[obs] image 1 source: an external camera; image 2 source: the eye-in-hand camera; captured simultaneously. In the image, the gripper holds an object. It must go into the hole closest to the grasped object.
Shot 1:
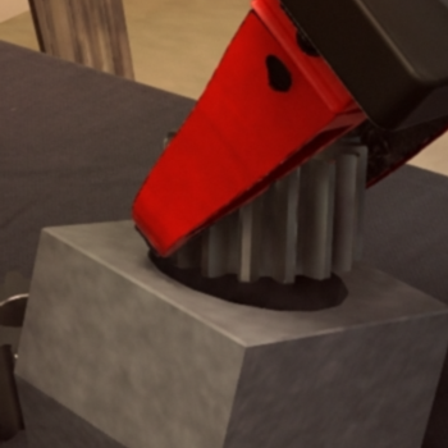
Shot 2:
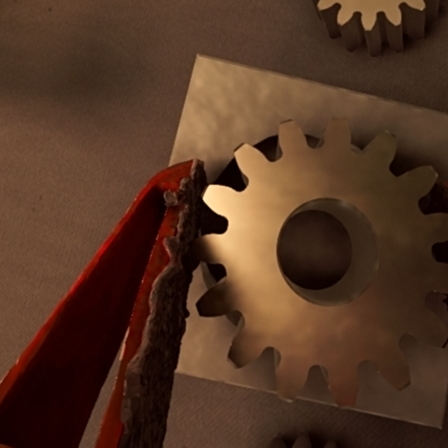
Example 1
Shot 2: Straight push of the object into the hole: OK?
No. Tilt the object's rear end 4 degrees right and 10 degrees toward the bottom of the picture, pivoting on its leading end. Move the object 1 mm left and 1 mm toward the top of the picture. Then guide it straight in.
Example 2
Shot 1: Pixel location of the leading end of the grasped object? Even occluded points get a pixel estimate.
(261, 254)
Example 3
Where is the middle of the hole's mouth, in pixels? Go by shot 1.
(248, 271)
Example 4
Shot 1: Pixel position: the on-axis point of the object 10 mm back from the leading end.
(263, 208)
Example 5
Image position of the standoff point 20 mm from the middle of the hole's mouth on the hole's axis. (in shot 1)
(269, 183)
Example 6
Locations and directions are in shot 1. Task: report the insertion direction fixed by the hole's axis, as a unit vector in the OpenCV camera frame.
[-0.24, 0.93, 0.29]
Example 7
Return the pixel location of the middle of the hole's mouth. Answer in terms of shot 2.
(303, 237)
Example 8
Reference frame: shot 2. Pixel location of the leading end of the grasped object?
(313, 248)
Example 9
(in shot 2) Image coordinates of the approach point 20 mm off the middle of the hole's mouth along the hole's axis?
(321, 257)
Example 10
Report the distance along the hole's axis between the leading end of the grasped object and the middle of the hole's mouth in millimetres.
4 mm
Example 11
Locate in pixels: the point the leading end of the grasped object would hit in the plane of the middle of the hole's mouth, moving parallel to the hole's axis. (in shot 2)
(310, 245)
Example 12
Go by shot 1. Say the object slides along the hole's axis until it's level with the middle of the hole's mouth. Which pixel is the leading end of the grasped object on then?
(257, 272)
